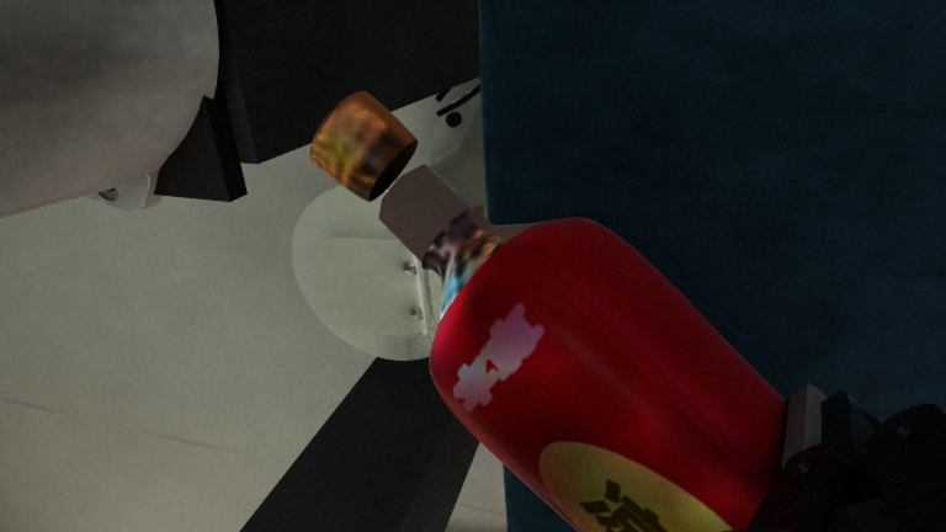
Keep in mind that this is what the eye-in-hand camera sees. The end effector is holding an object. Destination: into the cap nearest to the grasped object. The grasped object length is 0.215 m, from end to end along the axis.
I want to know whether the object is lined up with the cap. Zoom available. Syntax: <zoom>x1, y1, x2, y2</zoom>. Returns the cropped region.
<zoom>250, 50, 560, 360</zoom>
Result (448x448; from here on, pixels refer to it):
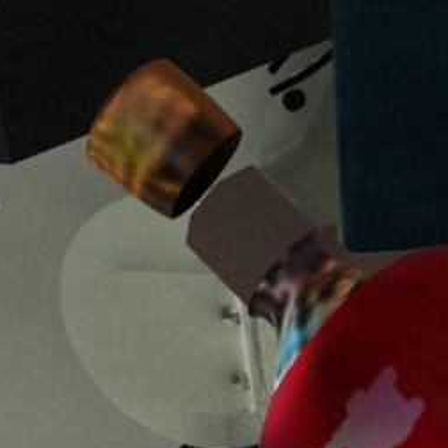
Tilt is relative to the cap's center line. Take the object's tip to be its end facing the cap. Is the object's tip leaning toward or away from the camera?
It's leaning away from the camera.
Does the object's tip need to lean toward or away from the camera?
It needs to lean toward the camera.
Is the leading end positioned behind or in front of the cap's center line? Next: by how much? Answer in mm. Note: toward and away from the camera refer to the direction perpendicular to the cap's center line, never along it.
in front, 10 mm
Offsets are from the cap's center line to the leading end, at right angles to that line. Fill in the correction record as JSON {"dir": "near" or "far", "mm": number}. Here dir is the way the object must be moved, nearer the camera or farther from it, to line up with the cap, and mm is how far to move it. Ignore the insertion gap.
{"dir": "far", "mm": 10}
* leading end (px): (226, 208)
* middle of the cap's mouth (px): (206, 175)
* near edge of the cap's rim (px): (197, 167)
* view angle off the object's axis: 65 degrees
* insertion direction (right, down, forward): [-0.77, -0.63, -0.05]
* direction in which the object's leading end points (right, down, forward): [-0.69, -0.68, 0.24]
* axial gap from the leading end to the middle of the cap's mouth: 10 mm
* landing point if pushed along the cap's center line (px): (192, 179)
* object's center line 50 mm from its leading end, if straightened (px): (394, 345)
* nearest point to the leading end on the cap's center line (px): (238, 202)
